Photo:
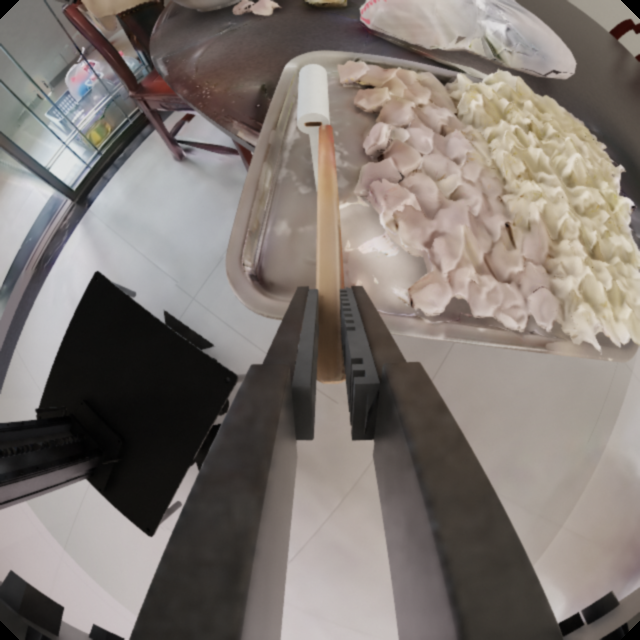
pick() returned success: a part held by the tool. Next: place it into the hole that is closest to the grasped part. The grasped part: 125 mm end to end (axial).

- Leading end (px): [325, 126]
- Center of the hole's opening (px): [313, 124]
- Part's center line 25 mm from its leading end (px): [326, 153]
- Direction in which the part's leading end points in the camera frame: [0.00, -0.93, 0.38]
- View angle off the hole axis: 44 deg
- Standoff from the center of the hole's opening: 2 mm
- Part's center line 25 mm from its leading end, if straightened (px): [327, 162]
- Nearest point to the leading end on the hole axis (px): [313, 126]
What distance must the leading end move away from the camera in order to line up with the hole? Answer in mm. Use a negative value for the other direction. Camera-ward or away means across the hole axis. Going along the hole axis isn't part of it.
0
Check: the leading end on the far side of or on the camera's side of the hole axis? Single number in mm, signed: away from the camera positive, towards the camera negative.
0
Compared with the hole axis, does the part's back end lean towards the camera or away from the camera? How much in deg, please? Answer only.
13 deg towards
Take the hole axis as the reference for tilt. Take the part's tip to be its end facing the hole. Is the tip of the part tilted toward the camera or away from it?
away
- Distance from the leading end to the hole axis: 6 mm
